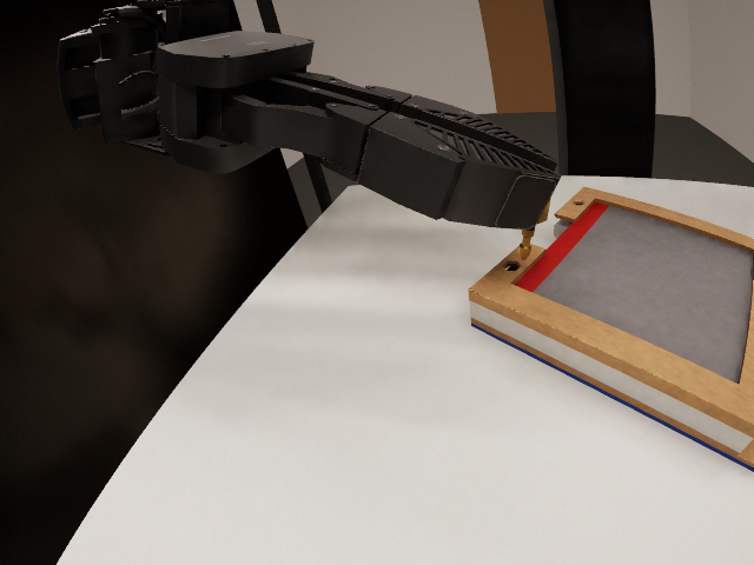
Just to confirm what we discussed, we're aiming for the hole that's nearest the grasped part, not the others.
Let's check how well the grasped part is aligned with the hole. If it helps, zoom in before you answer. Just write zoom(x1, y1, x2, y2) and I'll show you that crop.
zoom(480, 220, 600, 340)
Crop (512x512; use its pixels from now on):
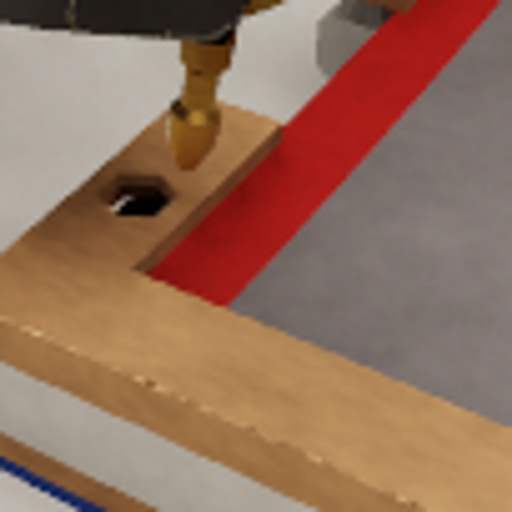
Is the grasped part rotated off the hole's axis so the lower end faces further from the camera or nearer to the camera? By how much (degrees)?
0 degrees
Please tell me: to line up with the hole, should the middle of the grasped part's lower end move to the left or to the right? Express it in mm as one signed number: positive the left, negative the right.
5.8
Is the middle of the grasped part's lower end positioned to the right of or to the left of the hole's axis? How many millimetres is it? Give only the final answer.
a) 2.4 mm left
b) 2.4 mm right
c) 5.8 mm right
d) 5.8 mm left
c
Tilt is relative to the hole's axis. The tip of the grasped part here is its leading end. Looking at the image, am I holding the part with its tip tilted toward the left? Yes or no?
Yes
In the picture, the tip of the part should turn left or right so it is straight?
right
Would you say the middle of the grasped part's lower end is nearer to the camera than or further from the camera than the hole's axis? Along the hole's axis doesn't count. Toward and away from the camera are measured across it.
nearer
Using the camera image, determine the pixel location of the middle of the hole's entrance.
(138, 194)
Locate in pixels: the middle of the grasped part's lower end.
(185, 166)
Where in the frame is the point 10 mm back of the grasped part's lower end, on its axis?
(199, 93)
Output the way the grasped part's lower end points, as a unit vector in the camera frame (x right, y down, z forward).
[0.07, 0.78, 0.62]
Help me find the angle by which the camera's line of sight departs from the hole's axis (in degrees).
55
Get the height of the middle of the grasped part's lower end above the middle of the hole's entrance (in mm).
8.2
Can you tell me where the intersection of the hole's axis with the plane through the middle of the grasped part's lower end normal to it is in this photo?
(136, 137)
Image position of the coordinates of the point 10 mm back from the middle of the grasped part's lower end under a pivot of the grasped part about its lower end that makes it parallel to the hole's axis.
(185, 91)
